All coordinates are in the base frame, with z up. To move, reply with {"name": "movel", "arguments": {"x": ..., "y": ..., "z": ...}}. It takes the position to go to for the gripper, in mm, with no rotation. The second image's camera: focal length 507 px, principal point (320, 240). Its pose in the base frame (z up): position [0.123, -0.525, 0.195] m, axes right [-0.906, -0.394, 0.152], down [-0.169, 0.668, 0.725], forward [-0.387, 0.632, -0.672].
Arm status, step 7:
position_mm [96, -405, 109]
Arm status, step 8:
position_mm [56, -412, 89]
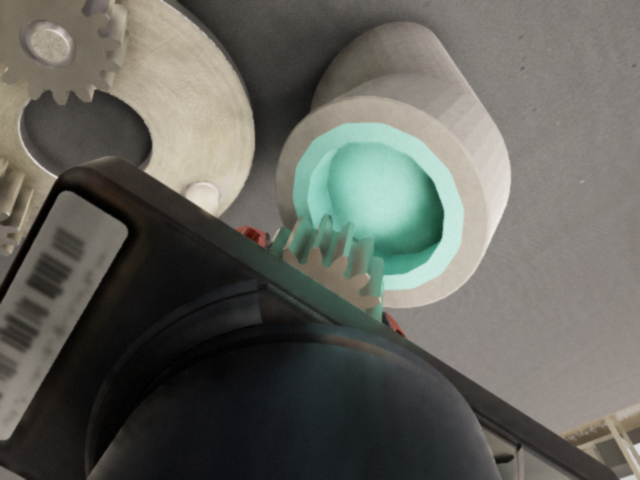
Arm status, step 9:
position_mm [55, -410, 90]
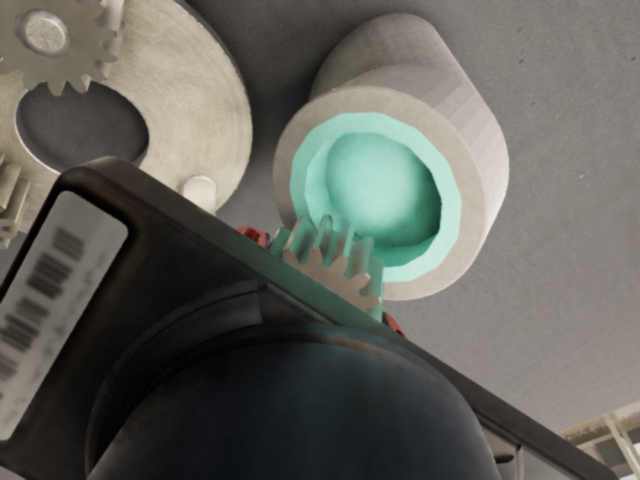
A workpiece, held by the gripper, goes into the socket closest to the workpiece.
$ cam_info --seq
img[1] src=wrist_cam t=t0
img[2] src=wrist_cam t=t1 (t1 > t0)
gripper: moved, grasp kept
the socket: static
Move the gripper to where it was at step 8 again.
{"name": "movel", "arguments": {"x": 56, "y": -412, "z": 89}}
